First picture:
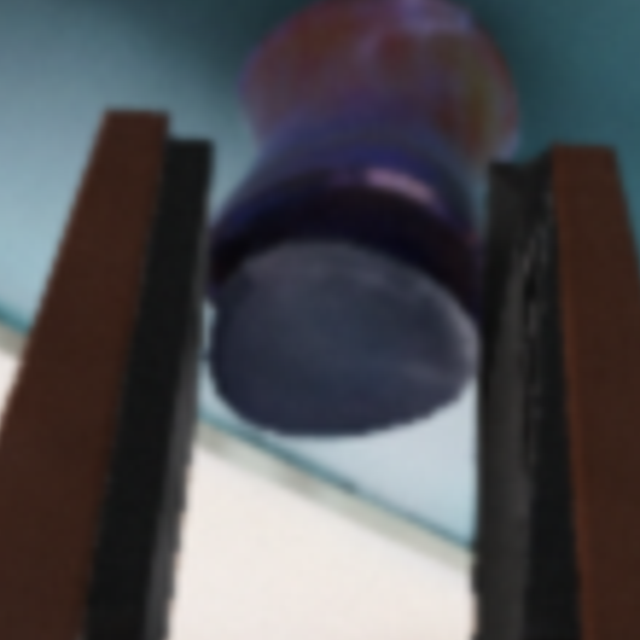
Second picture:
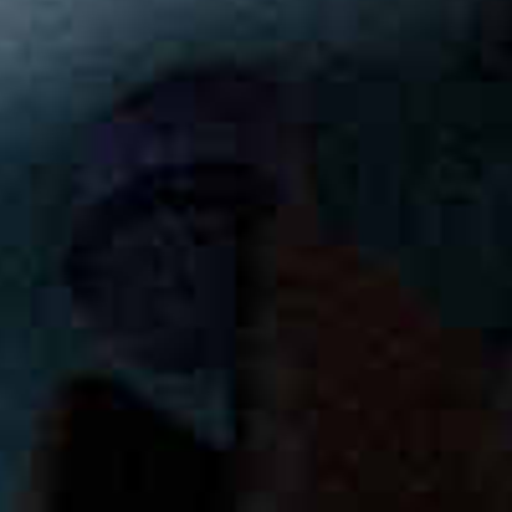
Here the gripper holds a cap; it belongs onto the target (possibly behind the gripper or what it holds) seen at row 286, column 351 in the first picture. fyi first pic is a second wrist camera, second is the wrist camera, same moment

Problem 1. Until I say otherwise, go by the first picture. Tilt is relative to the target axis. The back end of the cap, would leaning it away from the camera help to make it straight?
Yes
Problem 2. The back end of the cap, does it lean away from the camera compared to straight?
No
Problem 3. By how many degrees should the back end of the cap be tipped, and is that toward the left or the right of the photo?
4.8°, toward the left.
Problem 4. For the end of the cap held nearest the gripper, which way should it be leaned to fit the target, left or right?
left
